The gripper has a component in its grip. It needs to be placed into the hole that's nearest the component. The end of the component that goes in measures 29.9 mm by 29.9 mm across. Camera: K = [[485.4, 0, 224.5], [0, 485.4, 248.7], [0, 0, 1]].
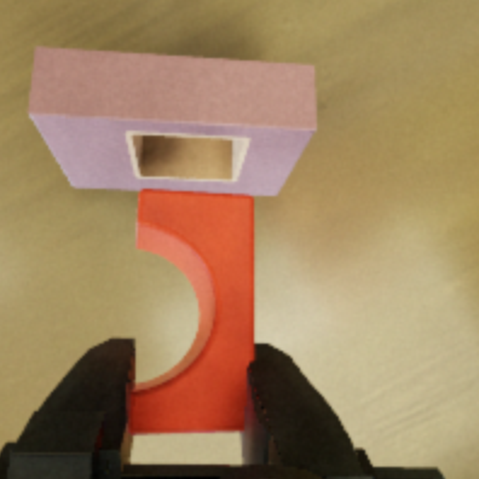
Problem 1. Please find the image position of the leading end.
(191, 207)
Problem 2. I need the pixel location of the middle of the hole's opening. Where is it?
(187, 159)
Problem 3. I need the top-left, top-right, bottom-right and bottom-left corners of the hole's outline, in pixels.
(131, 134), (244, 139), (232, 180), (139, 176)
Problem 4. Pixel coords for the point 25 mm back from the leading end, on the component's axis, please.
(190, 295)
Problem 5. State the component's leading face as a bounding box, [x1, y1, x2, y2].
[136, 186, 255, 223]
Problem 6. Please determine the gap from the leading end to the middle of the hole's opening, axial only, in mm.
24
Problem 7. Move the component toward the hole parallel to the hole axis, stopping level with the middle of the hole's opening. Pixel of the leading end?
(193, 130)
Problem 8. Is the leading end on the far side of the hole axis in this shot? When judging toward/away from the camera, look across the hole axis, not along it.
no
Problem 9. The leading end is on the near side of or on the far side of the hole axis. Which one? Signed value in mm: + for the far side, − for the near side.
-21
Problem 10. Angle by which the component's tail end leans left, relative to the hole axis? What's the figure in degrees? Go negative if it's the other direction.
-1
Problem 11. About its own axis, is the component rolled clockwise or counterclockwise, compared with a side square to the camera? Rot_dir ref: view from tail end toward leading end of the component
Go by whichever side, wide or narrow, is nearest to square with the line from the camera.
clockwise
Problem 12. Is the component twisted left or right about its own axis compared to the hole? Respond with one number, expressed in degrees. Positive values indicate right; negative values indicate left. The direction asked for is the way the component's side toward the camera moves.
+6
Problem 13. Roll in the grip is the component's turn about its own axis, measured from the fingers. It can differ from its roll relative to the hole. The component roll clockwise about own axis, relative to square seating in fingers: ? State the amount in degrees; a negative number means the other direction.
+7
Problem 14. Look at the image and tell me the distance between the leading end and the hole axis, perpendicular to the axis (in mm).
21
